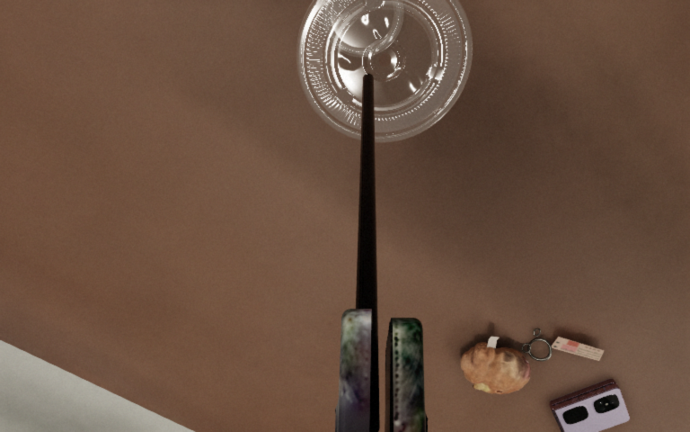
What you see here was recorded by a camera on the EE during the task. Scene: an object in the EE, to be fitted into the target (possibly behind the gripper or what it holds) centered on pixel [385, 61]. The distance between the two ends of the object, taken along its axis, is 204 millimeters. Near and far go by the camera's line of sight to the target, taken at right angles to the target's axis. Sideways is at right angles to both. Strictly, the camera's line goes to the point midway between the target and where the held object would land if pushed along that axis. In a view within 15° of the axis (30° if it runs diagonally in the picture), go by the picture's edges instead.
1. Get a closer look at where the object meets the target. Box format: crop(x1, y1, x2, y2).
crop(160, 0, 520, 360)
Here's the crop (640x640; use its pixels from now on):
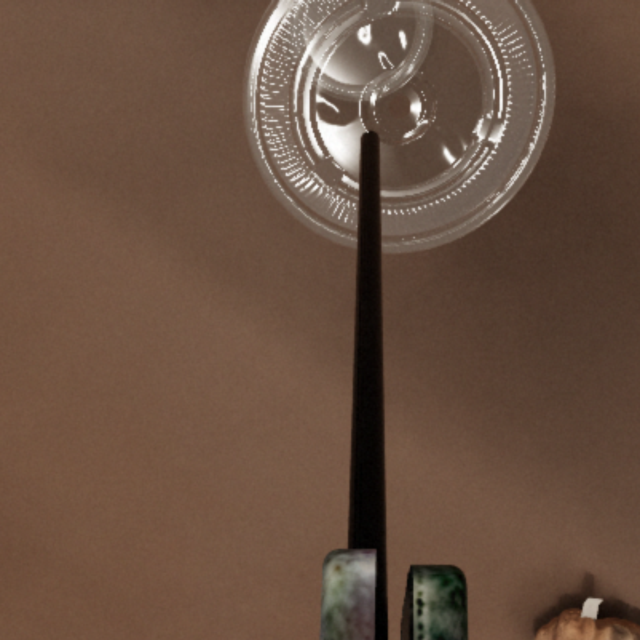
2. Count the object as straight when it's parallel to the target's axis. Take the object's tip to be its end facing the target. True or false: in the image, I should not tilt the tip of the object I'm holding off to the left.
False
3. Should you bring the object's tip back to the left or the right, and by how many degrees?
The left, 7°
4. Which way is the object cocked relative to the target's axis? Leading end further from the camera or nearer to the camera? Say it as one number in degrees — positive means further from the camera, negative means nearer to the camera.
-1
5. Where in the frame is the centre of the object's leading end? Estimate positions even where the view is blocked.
[370, 139]
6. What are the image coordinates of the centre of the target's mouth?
[400, 108]
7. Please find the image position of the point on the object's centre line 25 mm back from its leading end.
[369, 172]
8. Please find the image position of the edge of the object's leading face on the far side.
[373, 148]
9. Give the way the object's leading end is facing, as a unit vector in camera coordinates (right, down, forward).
[0.04, -0.57, 0.82]
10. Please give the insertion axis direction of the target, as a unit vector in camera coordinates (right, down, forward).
[-0.06, -0.51, 0.86]
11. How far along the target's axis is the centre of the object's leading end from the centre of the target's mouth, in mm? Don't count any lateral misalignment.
26.3 mm
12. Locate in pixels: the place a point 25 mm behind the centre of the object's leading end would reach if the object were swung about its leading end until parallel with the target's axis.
[379, 166]
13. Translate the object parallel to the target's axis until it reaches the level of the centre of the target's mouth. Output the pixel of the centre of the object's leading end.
[361, 116]
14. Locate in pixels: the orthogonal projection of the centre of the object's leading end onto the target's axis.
[412, 131]
